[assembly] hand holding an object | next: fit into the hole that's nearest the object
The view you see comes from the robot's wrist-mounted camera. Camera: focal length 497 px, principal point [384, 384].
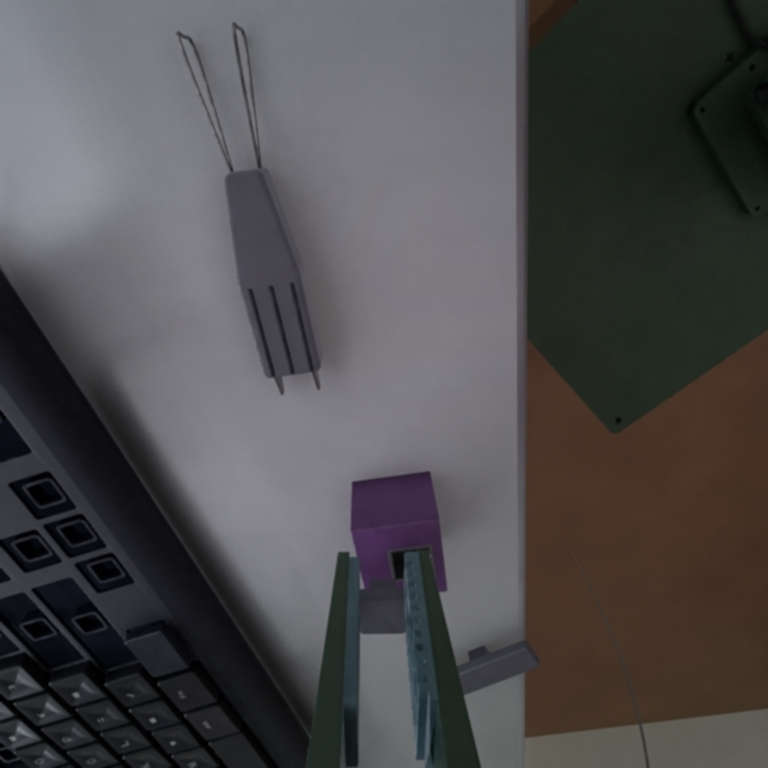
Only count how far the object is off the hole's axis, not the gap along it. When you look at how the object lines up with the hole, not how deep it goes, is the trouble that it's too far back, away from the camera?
Yes
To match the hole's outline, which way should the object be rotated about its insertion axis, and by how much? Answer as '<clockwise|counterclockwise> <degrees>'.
counterclockwise 9
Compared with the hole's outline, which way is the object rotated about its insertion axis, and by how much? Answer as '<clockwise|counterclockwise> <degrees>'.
clockwise 9
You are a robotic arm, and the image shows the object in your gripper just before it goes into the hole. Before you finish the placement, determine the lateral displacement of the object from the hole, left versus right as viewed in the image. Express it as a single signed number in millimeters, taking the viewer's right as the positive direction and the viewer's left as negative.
-10.7 mm
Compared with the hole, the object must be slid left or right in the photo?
Right
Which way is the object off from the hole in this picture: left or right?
left
